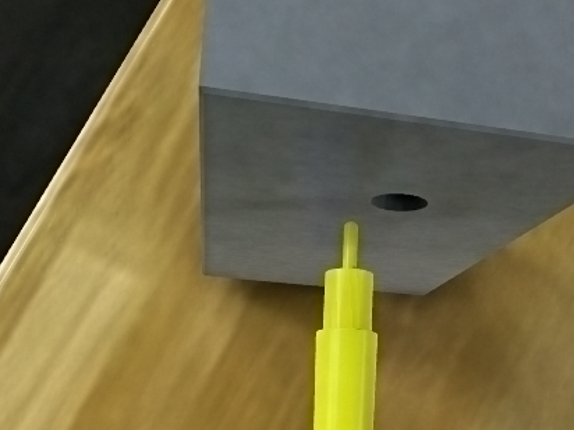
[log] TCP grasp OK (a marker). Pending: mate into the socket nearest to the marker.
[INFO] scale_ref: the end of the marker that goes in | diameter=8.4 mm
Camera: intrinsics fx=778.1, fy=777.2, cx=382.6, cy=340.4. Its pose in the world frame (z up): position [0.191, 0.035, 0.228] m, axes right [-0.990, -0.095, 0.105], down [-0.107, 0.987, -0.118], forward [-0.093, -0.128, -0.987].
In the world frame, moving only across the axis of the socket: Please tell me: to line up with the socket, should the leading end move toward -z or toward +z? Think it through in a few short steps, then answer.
Move to the right ≈ 8.5 mm, along [-1.00, -0.05, 0.08]
Move further from the camera ≈ 2.4 mm, along [-0.08, 0.00, -1.00]
z: 8.5 × 0.08 + 2.4 × -1.0 = -1.7 mm
Answer: -z
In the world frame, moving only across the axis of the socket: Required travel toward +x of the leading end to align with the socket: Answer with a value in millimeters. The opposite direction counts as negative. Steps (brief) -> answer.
Move to the right ≈ 8.5 mm, along [-1.00, -0.05, 0.08]
Move further from the camera ≈ 2.4 mm, along [-0.08, 0.00, -1.00]
x: 8.5 × -1.0 + 2.4 × -0.08 = -8.7 mm
Answer: -8.7
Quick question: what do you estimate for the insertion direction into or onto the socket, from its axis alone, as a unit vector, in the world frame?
[0.05, -1.00, 0.00]
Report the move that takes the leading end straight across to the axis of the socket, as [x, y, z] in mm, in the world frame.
[-8.6, -0.4, -1.7]
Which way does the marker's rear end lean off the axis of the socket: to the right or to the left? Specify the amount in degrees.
right, 1 deg
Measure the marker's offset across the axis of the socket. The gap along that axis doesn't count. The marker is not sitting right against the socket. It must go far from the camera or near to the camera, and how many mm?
Far from the camera, by 2.4 mm.
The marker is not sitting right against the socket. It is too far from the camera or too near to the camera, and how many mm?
Too near to the camera, by 2.4 mm.
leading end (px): (351, 221)
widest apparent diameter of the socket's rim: 58 px
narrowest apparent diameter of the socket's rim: 17 px
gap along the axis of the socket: 4.7 mm
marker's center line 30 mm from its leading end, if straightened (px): (342, 388)
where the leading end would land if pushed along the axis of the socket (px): (352, 196)
